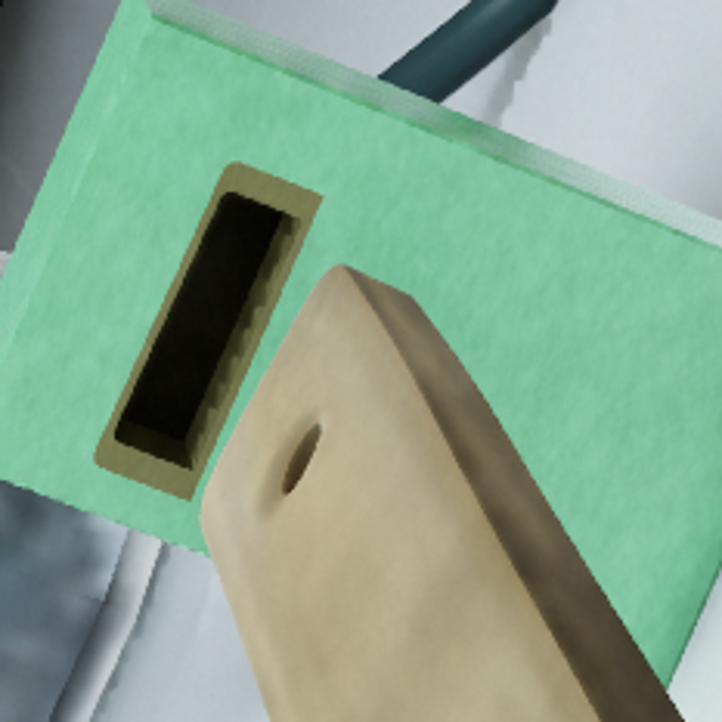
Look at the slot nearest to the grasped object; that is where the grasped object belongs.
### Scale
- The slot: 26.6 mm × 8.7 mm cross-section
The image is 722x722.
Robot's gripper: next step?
Turn the grasped object 4° counterclockwise, as seen from its tail end. Shift the grasped object 3.1 mm left and 5.4 mm toward the bottom of the picture. Then push it straight in.
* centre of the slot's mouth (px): x=206, y=329
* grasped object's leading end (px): x=294, y=393
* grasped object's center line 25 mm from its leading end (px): x=341, y=490
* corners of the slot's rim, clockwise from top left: x=220, y=186, x=303, y=219, x=193, y=471, x=110, y=439
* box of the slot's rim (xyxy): [110, 186, 303, 471]
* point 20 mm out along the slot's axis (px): x=228, y=384
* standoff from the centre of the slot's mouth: 43.3 mm
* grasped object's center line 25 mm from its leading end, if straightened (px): x=334, y=481
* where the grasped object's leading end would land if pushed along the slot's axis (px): x=239, y=272
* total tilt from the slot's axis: 2°
